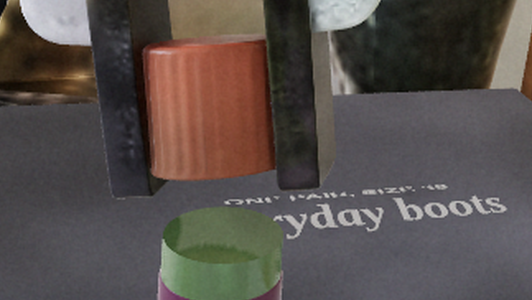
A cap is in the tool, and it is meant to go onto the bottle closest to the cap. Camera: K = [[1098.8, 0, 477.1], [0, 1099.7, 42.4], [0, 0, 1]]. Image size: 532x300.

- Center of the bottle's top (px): [223, 233]
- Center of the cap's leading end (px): [223, 166]
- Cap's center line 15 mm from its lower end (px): [216, 79]
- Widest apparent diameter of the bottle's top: 121 px
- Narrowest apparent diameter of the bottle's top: 57 px
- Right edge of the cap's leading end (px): [293, 160]
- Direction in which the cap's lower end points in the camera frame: [0.05, 1.00, 0.09]
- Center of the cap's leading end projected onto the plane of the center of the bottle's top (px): [219, 229]
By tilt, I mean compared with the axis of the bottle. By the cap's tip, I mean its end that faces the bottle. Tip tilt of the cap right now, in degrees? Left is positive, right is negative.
-7°
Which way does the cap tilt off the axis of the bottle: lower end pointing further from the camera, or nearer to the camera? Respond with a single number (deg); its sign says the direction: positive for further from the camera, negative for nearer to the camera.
-15
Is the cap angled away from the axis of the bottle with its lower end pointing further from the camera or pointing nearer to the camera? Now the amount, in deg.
Nearer, 15 deg
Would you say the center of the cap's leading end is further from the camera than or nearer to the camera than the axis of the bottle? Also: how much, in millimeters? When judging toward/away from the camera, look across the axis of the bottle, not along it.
Further, 1 mm
